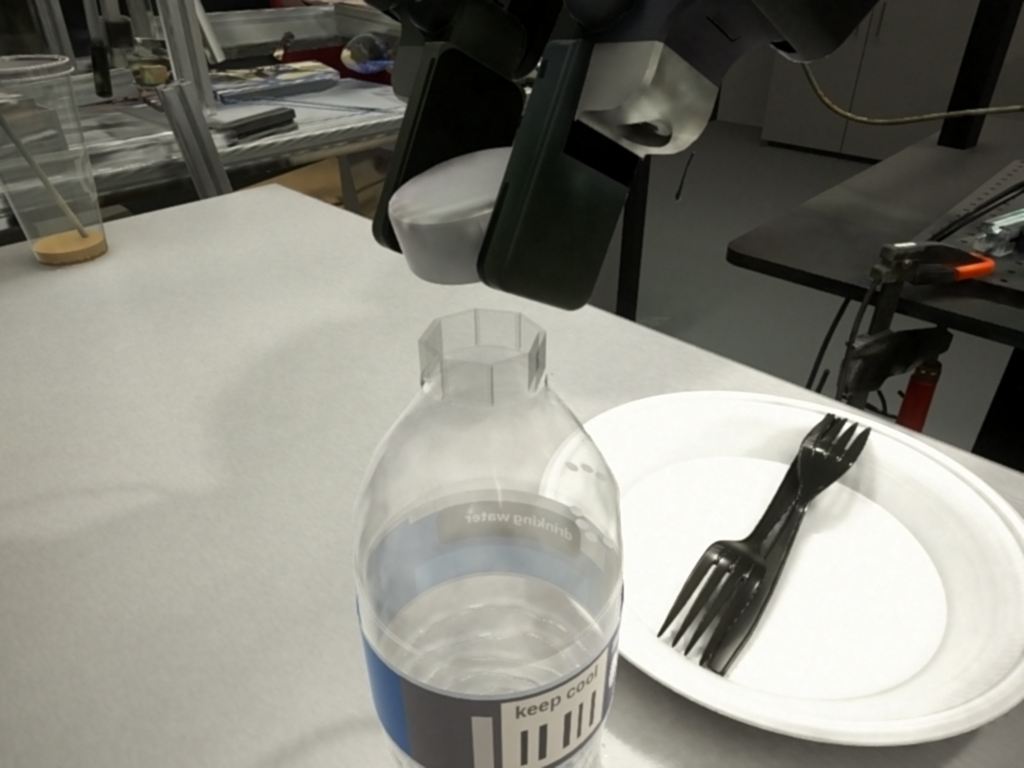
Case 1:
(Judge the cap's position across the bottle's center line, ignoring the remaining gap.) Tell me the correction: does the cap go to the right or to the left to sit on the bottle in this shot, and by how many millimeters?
To the left, 1.3 millimeters
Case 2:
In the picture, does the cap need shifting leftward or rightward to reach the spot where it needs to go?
It needs shifting leftward.
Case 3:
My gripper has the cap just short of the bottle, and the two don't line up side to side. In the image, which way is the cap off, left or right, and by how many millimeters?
Right, 1.3 mm
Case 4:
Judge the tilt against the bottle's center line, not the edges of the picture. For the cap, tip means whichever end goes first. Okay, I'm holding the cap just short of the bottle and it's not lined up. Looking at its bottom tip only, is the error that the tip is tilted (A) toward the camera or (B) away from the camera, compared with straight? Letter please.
B
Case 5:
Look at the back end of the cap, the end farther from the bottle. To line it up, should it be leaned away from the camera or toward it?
Away
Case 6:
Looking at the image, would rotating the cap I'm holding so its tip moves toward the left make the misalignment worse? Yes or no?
No
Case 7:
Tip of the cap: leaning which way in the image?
Right
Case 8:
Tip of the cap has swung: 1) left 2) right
2
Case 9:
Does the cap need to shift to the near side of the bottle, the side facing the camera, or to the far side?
near
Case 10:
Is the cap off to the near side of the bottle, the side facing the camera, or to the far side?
far
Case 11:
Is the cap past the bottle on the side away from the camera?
Yes
